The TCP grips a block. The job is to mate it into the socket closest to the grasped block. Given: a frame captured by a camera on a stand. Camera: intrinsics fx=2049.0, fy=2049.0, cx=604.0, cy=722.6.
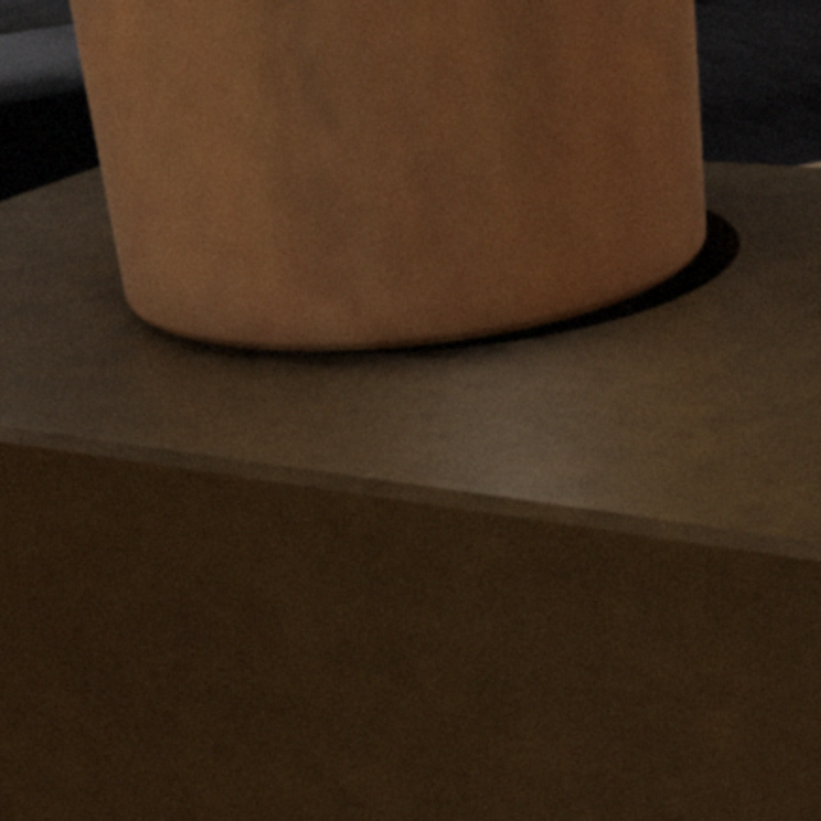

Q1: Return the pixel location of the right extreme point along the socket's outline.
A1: (741, 232)
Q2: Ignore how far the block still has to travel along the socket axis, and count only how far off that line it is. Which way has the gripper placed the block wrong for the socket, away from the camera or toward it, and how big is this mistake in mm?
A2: Toward the camera, 1.7 mm.
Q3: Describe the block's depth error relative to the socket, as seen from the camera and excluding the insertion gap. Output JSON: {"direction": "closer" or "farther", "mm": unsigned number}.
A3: {"direction": "closer", "mm": 1.7}
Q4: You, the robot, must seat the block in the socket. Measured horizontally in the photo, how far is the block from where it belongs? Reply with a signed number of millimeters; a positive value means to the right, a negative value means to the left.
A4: -2.0 mm
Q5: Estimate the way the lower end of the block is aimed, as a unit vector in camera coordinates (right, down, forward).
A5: [0.08, 0.88, 0.47]
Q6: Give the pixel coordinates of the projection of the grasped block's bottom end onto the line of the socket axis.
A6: (448, 252)
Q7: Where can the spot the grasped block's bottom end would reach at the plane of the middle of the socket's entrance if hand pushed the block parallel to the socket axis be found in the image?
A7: (420, 269)
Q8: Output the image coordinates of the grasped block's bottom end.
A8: (419, 262)
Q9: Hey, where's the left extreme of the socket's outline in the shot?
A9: (151, 287)
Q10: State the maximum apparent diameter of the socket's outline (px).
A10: 590
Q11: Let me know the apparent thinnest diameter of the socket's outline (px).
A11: 158
